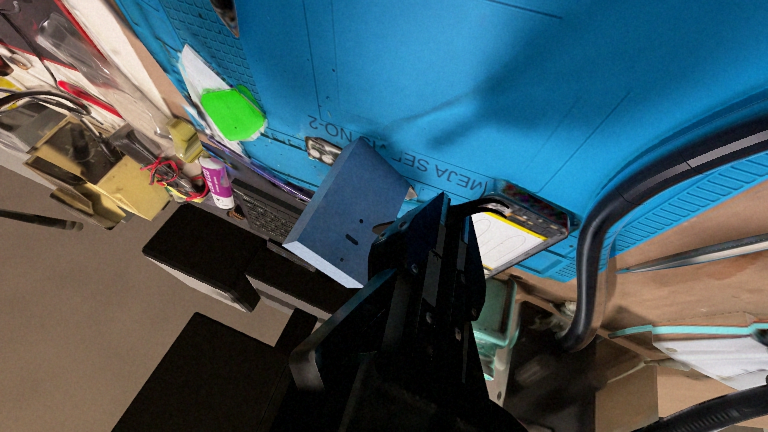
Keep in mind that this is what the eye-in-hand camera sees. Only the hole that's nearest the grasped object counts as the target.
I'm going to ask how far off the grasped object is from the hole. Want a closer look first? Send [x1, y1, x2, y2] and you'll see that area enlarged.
[320, 180, 420, 280]
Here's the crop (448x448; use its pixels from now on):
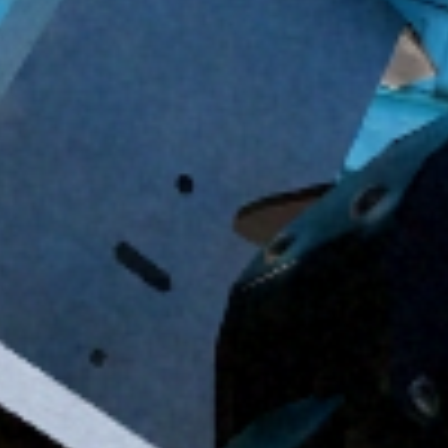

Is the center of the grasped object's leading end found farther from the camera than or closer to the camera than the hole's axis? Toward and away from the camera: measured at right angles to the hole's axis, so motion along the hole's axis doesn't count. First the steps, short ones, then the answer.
Leading end at (244, 231), hole at (143, 267)
Gap along the axis ≈ 26.8 mm
Pushed straight in, it lands at (153, 251)
Its miss has a component of 13.6 px farther from the camera
Scale that way ≈ 4.75 px/mm
Offset = 13.6 / 4.75 = 2.9 mm
Answer: farther

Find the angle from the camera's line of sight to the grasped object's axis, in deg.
33

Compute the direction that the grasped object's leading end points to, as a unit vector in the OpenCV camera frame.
[-0.56, 0.17, 0.81]

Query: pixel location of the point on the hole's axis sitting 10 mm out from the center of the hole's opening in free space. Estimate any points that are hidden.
(174, 260)

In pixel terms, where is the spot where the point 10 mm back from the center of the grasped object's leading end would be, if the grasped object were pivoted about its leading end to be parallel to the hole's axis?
(282, 222)
